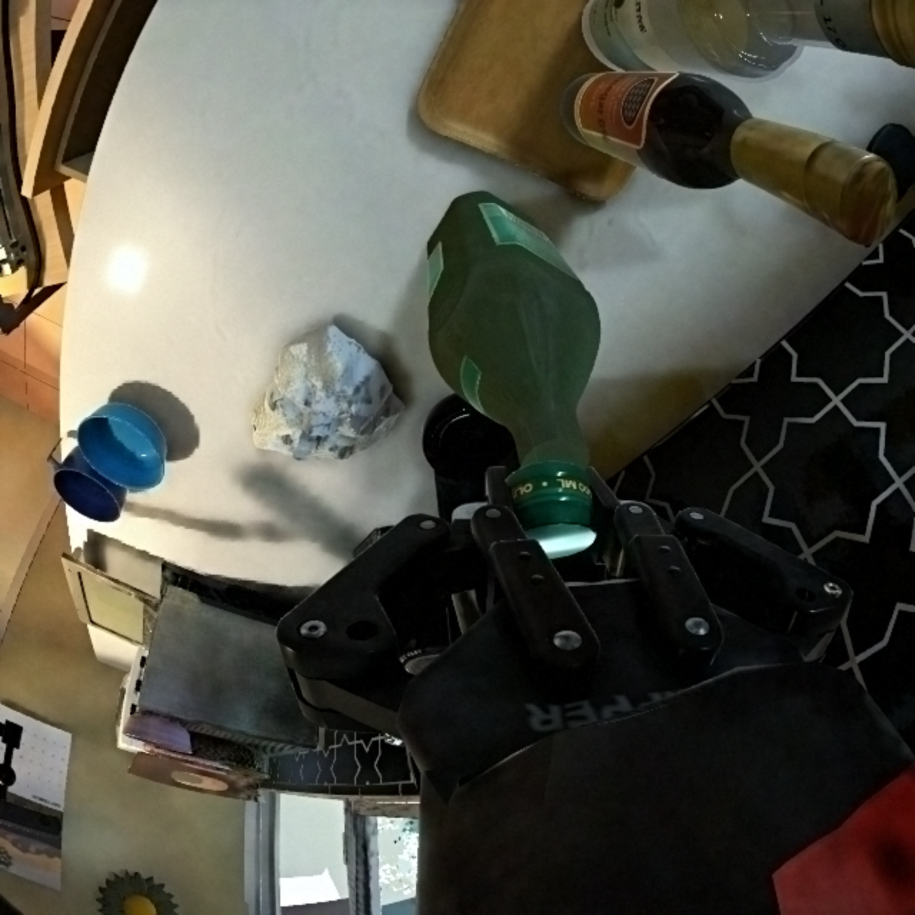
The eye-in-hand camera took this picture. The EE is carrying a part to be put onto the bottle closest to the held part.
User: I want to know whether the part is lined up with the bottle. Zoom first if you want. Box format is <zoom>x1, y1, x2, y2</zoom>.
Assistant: <zoom>450, 410, 610, 570</zoom>
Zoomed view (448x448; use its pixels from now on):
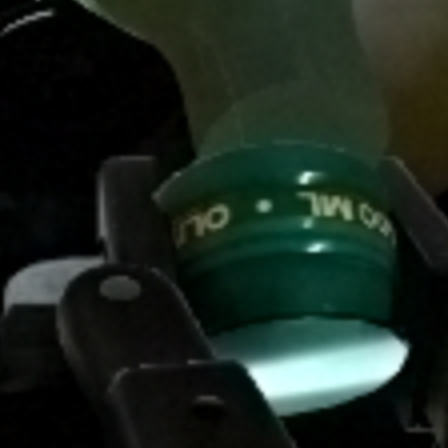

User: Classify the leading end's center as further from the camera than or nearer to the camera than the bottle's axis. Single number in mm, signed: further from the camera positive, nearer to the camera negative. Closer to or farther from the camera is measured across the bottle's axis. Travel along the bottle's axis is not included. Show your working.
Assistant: Leading end at (266, 204), bottle at (295, 149)
Gap along the axis ≈ 4.5 mm
Pushed straight on, it lands at (259, 177)
Its miss has a component of 18.1 px further from the camera
Scale that way ≈ 5.01 px/mm
Offset = 18.1 / 5.01 = 3.6 mm
So: 3.6

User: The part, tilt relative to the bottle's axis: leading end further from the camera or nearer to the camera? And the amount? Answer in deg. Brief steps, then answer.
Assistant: If it were straight, the part would be seen about 52° from end-on
It's seen about 60° from end-on
Its rear end leans 60 - 52 = 8° further from the camera, so its leading end points nearer to the camera
So: Nearer, 8°

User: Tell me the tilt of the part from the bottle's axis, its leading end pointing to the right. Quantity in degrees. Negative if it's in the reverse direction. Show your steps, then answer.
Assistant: Leading end at (266, 204)
20 mm back along its center line: (283, 347)
If it were straight, that would be at (298, 333)
The difference has a component of 18.4 px to the left
At about 8.4 px/mm, that's 18.4 / 8.4 = 2.2 mm
Its rear end leans asin(2.2 / 20) = 6° that way, so its leading end points to the right
So: 6
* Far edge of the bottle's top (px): (310, 208)
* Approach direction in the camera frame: [-0.07, -0.72, 0.69]
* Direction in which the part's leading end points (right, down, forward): [0.00, -0.82, 0.57]
